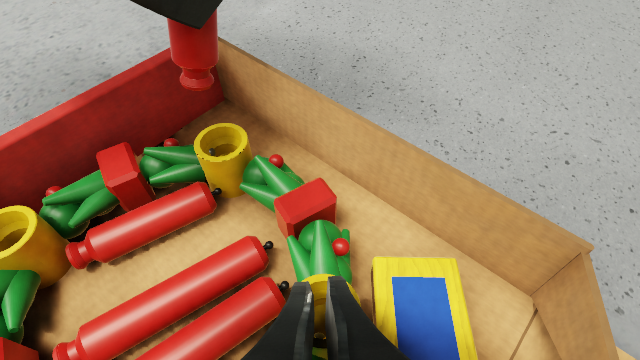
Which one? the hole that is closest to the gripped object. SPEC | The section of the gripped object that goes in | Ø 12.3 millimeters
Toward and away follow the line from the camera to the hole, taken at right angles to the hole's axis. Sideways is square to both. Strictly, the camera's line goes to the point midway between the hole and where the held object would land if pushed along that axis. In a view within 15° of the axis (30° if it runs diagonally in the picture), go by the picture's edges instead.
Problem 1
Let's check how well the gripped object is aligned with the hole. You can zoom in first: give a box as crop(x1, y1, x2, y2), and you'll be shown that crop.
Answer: crop(90, 20, 270, 200)
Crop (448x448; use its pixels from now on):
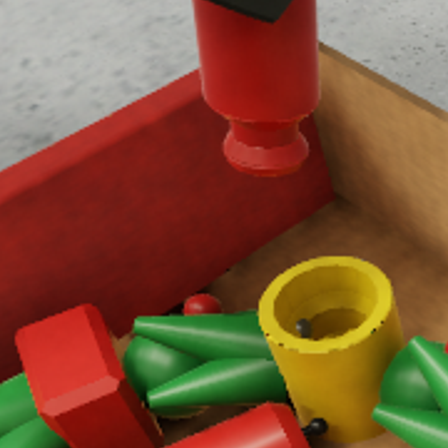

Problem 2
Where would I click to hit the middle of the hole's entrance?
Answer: [325, 301]

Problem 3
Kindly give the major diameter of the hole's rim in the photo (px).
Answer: 106 px

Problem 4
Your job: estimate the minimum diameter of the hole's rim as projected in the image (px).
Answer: 73 px

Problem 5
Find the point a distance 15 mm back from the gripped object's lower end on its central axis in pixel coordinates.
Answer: [260, 62]

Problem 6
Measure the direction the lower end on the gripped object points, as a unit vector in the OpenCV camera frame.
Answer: [-0.15, 0.73, 0.66]

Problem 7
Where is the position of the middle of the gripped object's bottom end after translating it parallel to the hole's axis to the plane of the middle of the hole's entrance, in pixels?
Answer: [317, 306]

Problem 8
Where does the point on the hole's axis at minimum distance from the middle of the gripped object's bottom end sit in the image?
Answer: [277, 154]

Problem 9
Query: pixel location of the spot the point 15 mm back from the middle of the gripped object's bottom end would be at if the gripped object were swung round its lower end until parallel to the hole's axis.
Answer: [237, 70]

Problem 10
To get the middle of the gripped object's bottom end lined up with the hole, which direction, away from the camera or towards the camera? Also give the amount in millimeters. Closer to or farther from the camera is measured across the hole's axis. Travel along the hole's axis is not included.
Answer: Away, 0.5 mm

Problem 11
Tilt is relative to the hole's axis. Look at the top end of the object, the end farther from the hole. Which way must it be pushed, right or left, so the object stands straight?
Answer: Left

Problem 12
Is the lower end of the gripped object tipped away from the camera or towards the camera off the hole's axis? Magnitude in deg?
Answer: Towards, 6°

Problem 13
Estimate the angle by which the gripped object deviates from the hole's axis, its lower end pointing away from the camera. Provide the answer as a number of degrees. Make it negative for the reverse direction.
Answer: -6
